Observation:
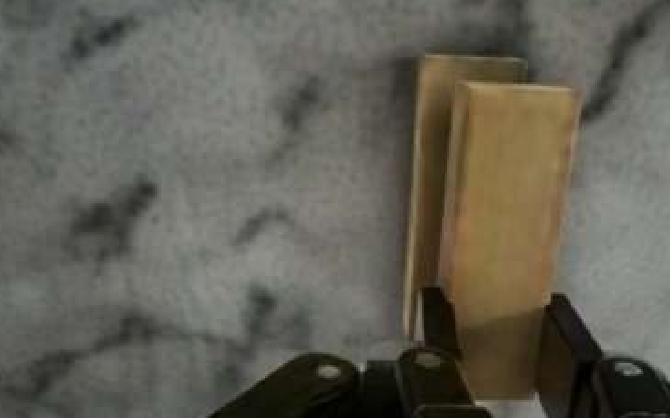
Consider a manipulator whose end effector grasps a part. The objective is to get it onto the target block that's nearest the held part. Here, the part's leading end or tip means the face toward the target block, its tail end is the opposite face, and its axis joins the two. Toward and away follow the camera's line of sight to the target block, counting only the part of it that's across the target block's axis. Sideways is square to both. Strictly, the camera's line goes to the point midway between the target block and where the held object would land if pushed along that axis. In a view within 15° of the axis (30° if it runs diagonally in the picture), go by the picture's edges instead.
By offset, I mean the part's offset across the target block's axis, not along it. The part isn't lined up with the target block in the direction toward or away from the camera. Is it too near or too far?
Too far
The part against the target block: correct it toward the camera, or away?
toward the camera
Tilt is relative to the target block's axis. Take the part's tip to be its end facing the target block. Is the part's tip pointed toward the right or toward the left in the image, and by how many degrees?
Toward the left, 3°
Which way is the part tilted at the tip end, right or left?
Left
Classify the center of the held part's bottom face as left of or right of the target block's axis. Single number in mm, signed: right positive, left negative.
+2
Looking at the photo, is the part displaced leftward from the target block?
No
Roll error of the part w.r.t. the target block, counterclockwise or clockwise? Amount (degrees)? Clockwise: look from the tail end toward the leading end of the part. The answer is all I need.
1 degree clockwise
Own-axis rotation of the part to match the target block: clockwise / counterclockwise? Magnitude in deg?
1 degree counterclockwise
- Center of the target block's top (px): [462, 212]
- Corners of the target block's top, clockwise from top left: [422, 55], [528, 59], [496, 344], [406, 342]
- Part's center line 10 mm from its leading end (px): [500, 252]
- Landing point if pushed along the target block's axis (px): [483, 229]
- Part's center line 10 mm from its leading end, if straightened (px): [497, 253]
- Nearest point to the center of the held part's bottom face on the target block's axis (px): [467, 221]
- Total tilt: 4 degrees
